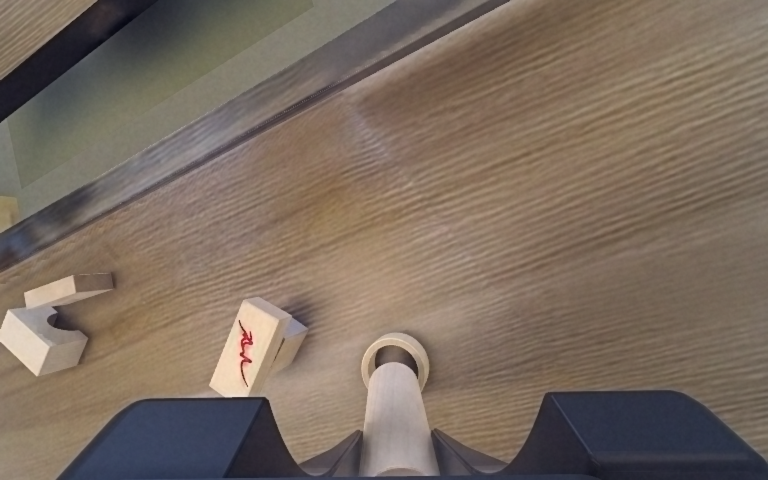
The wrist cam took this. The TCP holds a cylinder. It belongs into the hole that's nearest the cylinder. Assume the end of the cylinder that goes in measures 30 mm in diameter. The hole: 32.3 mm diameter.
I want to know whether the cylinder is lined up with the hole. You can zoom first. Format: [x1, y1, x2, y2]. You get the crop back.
[270, 270, 480, 480]
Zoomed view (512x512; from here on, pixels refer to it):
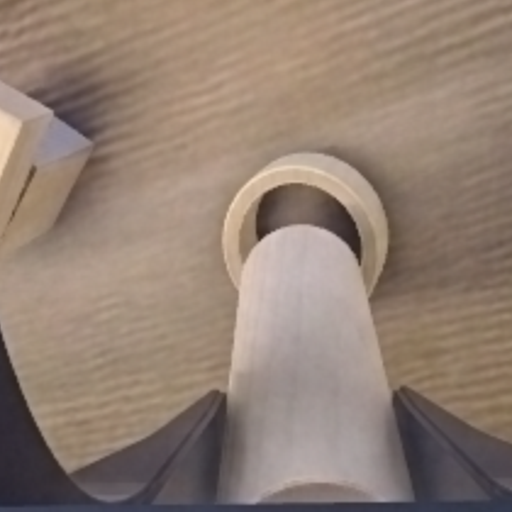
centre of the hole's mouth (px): [298, 248]
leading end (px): [301, 285]
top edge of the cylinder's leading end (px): [301, 224]
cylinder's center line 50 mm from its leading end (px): [308, 407]
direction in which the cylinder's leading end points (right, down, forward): [0.00, 0.00, 1.00]
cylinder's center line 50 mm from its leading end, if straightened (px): [236, 392]
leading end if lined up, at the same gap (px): [289, 261]
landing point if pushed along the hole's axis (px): [310, 271]
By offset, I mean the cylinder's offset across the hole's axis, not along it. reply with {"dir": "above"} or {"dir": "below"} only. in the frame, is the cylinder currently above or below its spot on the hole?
{"dir": "below"}
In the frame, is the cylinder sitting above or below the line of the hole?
Below
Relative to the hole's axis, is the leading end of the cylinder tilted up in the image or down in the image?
up
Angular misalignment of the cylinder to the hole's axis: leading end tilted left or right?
left
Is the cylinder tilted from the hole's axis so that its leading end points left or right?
left
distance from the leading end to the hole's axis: 6.4 mm
